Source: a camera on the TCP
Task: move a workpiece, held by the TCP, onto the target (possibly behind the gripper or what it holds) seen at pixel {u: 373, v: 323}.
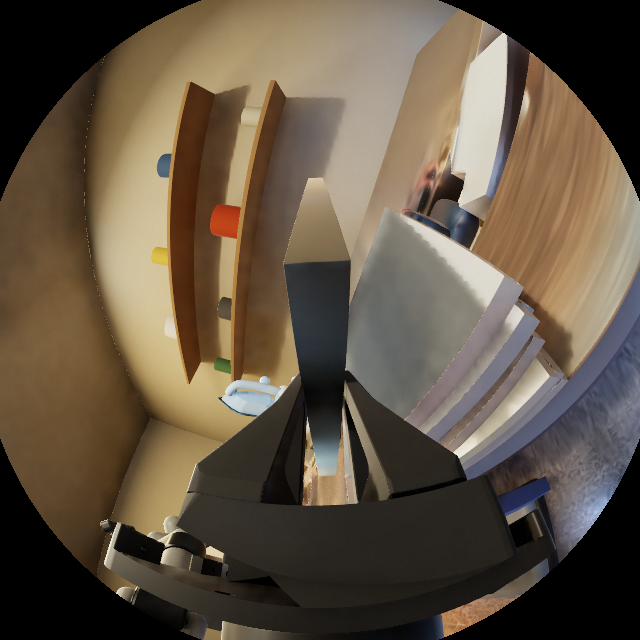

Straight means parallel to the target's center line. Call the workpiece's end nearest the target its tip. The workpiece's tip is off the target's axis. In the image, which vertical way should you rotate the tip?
Down
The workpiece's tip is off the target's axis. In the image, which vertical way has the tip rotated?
Up
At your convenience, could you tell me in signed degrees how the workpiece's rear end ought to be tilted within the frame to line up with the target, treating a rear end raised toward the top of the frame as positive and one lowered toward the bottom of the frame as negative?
+15.6°
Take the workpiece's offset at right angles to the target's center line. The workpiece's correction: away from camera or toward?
Away from the camera.
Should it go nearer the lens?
No
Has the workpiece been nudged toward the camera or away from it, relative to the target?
Toward it
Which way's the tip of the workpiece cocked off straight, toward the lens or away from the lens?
Toward
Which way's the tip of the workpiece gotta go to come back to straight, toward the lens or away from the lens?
Away
